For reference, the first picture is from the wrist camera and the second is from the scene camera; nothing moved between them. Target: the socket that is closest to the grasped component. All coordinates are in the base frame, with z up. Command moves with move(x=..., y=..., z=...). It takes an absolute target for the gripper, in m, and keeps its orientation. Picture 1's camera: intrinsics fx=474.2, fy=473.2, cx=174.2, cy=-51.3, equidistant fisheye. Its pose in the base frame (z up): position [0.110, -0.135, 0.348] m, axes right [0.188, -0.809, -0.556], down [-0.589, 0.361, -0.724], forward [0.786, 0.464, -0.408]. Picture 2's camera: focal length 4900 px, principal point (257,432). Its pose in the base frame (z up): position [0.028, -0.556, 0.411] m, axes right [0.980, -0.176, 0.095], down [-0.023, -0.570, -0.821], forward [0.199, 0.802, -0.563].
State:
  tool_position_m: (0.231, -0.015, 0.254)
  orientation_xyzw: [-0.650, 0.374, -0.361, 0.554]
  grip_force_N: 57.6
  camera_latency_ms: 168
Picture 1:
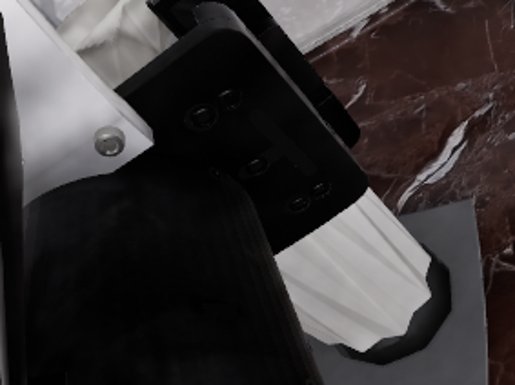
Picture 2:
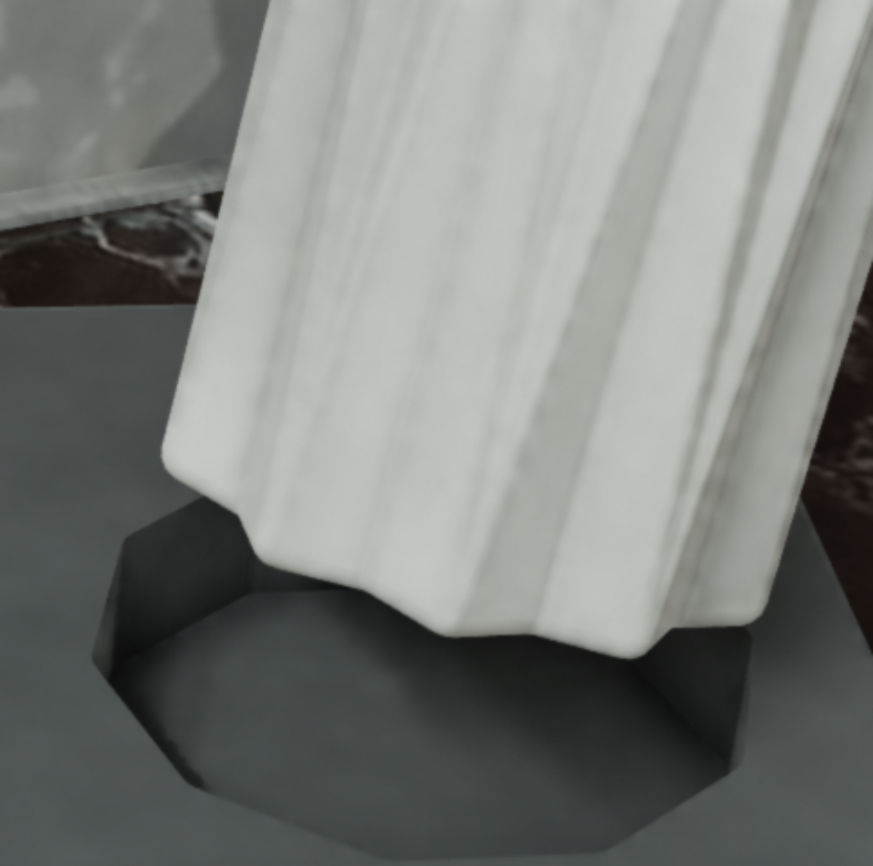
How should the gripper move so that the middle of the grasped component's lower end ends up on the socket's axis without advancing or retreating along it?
move(x=0.227, y=-0.019, z=0.254)
